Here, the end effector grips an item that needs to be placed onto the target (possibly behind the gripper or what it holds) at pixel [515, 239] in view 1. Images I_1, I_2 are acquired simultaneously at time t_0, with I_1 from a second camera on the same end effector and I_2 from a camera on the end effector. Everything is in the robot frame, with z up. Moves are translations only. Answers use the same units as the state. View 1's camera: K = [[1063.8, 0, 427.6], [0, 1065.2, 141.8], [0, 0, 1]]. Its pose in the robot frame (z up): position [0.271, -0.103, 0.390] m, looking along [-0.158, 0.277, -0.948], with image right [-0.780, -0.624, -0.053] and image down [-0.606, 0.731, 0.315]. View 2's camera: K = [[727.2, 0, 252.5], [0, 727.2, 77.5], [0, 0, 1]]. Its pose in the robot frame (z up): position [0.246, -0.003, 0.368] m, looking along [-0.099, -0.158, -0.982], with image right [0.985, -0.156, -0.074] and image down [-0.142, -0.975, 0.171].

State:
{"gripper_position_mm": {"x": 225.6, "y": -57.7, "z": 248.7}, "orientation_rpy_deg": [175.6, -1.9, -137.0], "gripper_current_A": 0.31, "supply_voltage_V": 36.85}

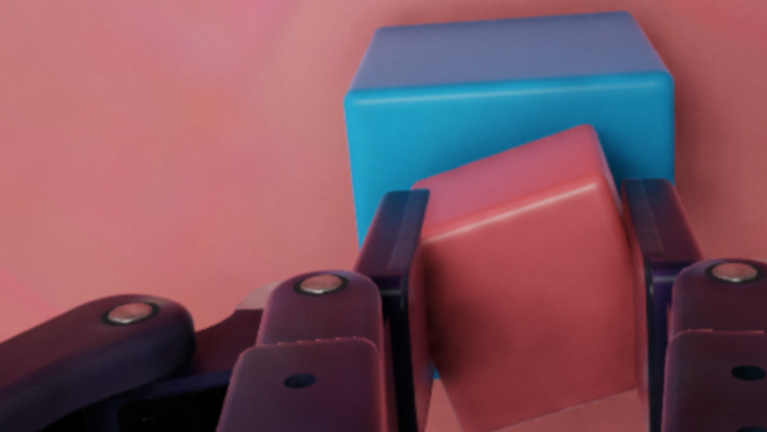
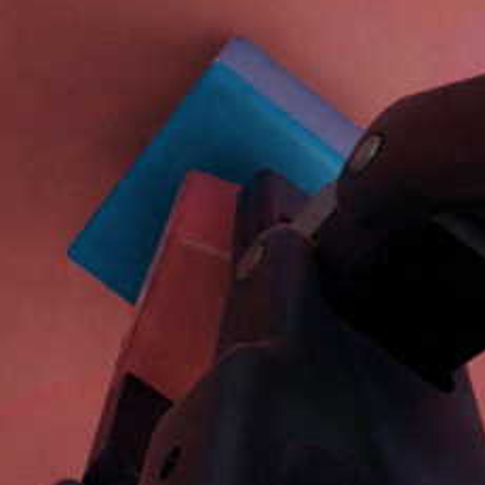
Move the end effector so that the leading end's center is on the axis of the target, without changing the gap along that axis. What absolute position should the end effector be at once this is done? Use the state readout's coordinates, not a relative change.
{"x": 226.5, "y": -55.0, "z": 248.7}
